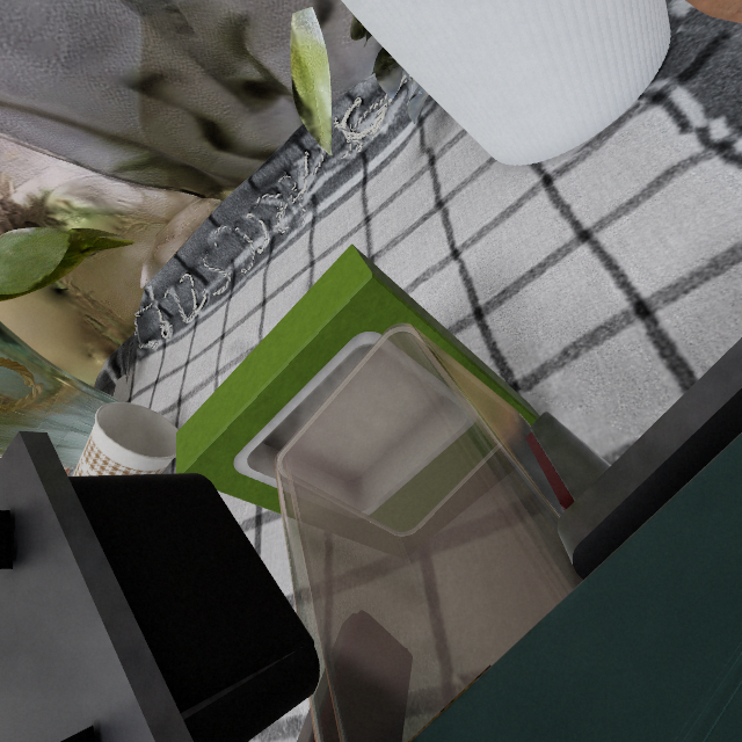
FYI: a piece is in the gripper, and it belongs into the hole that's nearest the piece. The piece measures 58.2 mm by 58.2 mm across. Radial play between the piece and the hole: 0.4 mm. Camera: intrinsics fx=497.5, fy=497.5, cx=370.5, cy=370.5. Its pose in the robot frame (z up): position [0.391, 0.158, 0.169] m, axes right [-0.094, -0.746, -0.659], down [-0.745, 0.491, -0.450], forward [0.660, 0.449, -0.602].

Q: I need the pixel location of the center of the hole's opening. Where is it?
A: x=363, y=439
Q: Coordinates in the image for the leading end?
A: x=402, y=441
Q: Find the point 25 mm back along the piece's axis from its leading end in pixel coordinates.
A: x=430, y=495
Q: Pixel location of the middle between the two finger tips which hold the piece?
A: x=466, y=550
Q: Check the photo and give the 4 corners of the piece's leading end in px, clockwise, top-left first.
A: x=399, y=313, x=527, y=419, x=405, y=541, x=265, y=466
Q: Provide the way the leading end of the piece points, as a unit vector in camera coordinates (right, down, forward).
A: [-0.23, -0.44, 0.87]
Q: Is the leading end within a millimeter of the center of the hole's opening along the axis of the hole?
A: No
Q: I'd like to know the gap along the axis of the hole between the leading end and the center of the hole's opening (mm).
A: 17.9
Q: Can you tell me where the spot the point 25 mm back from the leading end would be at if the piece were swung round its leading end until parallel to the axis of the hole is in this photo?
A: x=435, y=506
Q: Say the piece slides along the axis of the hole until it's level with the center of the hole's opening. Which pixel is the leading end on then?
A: x=384, y=404
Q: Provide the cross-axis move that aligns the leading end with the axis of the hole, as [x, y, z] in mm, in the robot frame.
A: [-4.1, 14.2, -5.1]
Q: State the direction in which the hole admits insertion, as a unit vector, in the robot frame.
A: [0.96, 0.28, 0.00]
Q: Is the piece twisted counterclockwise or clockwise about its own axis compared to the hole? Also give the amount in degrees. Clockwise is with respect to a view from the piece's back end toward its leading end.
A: 2° counterclockwise
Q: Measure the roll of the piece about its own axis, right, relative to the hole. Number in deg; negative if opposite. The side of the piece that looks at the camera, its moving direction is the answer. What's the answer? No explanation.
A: -2
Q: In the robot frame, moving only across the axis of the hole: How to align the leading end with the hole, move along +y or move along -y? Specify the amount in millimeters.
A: 14.2 mm +y
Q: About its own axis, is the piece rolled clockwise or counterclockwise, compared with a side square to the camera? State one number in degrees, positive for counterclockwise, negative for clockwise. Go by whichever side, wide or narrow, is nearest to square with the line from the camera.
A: 25
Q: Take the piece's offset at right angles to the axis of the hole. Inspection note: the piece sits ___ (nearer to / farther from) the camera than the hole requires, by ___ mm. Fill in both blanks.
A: Nearer to, 11.0 mm
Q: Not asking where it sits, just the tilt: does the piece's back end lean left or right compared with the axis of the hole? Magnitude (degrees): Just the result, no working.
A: 1° left
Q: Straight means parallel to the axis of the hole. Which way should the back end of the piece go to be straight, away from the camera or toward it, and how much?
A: Away from the camera, 11 degrees.
